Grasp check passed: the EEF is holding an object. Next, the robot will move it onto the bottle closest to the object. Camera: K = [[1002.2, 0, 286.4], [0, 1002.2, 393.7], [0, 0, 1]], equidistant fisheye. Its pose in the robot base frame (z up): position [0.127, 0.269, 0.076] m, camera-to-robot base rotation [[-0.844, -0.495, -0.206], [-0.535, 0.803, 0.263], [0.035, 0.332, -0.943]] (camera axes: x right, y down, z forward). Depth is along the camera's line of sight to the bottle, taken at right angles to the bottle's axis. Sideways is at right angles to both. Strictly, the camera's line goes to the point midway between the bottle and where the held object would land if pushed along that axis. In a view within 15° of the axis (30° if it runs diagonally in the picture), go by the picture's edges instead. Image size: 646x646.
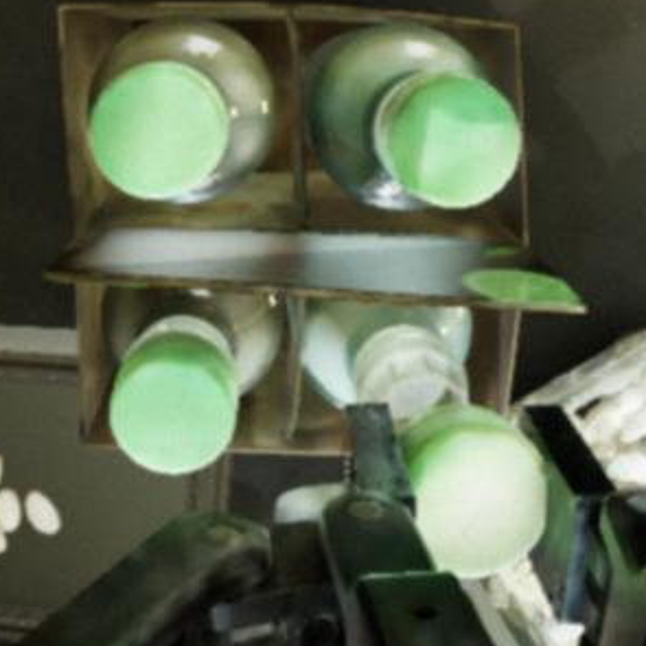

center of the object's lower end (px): [454, 476]
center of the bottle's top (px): [424, 420]
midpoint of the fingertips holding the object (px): [449, 457]
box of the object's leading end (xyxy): [381, 403, 525, 546]
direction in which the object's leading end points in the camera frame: [-0.02, -0.15, 0.99]
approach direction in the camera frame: [-0.04, -0.33, 0.94]
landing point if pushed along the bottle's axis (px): [422, 406]
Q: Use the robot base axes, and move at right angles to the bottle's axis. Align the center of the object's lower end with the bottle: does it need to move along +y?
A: yes
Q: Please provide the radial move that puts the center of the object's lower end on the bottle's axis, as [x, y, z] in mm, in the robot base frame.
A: [-2.1, 2.3, 0.0]
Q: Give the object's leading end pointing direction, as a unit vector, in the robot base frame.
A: [-0.11, 0.15, -0.98]
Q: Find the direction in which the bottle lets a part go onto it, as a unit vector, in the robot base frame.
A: [0.00, 0.00, -1.00]
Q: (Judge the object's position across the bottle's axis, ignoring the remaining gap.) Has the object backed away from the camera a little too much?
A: No
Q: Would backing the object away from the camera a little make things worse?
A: No
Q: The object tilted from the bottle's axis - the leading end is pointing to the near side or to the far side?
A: far side
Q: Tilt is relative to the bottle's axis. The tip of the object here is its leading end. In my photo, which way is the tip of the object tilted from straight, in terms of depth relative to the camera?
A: Away from the camera
